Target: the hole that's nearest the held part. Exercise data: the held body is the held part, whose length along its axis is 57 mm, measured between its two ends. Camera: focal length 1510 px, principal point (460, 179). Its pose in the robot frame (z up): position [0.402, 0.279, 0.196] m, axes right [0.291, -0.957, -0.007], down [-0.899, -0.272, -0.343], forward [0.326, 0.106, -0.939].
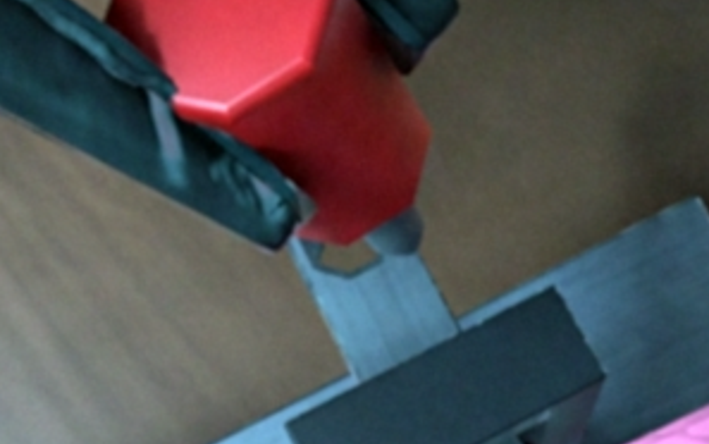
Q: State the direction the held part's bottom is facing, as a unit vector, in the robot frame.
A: [0.08, -0.16, -0.98]
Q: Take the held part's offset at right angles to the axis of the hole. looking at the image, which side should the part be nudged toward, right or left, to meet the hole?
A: left
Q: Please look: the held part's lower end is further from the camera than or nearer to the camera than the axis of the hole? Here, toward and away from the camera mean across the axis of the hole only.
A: Nearer
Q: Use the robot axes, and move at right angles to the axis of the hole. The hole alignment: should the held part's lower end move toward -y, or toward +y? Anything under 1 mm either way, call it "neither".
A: +y
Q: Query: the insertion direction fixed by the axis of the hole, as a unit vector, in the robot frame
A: [0.00, 0.00, -1.00]
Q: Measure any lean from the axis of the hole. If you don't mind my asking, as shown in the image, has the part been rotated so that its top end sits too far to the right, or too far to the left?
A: Its top end sits 10° too far to the left.
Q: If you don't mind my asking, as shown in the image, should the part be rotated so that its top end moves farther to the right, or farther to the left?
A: Its top end should move 10° farther to the right.
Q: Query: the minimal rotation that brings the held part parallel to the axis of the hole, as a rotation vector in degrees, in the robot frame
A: [9, 5, 0]
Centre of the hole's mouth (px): (346, 233)
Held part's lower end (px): (408, 244)
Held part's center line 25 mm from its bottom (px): (343, 163)
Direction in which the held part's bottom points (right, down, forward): [0.18, 0.31, 0.93]
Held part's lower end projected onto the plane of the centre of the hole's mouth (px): (409, 251)
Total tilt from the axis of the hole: 10°
